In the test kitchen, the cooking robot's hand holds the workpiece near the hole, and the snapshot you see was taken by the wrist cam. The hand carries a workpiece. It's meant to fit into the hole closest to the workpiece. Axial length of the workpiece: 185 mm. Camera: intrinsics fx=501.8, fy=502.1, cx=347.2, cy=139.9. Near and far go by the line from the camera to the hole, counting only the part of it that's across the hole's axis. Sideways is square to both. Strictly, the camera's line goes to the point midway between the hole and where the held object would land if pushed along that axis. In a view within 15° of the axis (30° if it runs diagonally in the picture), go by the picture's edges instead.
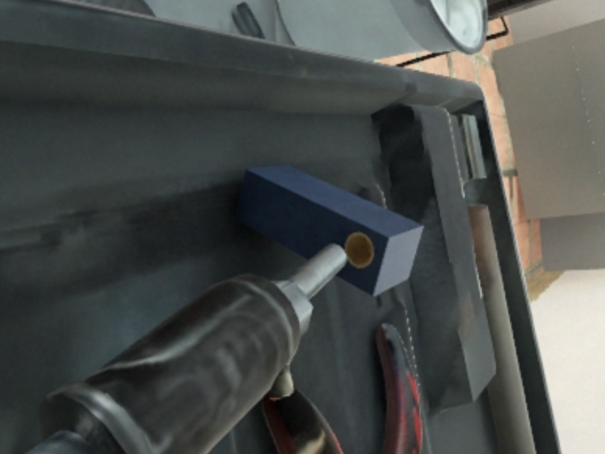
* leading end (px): (336, 254)
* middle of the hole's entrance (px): (359, 250)
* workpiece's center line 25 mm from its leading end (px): (287, 297)
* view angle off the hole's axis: 35°
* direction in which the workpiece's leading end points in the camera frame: [0.46, -0.22, 0.86]
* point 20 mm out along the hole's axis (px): (320, 263)
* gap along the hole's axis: 14.9 mm
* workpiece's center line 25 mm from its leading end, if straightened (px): (278, 275)
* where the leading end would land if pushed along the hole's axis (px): (363, 245)
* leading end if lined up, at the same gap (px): (331, 259)

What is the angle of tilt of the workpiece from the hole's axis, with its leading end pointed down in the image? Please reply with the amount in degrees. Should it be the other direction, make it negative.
-13

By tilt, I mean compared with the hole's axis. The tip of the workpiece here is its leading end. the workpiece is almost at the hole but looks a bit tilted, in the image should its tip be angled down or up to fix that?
its tip should be angled down.

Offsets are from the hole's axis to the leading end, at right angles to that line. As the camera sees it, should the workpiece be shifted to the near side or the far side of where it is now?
the far side

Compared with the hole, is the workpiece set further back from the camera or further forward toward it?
Further forward

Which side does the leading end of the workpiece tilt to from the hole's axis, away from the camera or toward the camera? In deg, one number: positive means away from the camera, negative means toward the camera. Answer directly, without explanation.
0
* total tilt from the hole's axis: 13°
